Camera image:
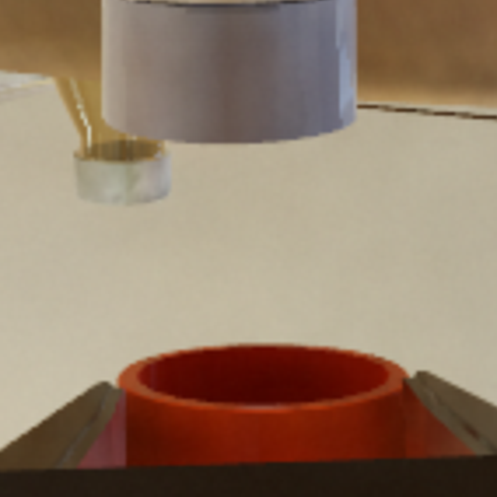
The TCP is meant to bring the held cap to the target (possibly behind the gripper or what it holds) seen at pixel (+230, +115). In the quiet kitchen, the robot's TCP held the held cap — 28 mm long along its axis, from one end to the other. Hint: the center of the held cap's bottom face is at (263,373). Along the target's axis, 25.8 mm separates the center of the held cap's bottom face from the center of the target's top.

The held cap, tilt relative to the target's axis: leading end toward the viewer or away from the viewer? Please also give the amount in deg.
8 degrees away

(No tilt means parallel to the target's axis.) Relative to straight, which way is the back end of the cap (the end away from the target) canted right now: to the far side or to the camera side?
Camera side

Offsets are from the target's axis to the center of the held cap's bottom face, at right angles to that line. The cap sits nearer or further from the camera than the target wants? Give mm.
Further, 10.4 mm.

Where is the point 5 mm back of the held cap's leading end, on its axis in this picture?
(263,431)

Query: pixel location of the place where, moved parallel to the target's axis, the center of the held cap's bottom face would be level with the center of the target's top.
(259,90)

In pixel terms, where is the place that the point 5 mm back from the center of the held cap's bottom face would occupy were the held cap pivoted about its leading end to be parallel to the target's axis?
(263,428)

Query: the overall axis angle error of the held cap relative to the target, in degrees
8
